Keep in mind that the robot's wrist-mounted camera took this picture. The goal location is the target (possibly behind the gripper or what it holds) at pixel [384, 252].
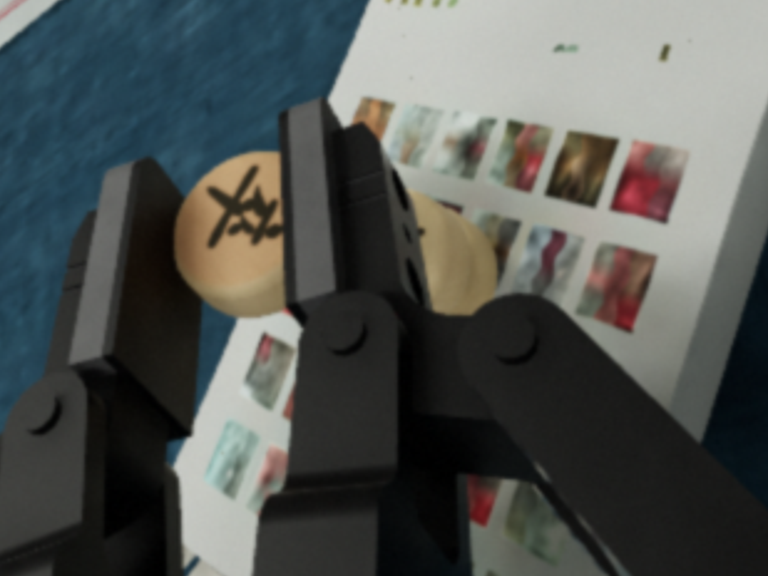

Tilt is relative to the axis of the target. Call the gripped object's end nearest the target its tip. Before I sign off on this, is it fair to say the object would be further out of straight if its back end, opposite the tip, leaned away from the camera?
No

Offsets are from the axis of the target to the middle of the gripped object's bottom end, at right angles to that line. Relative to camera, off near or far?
Near

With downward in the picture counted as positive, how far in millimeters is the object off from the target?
+7.8 mm

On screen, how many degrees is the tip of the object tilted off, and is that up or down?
16°, down

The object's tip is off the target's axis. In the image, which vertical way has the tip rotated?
Down
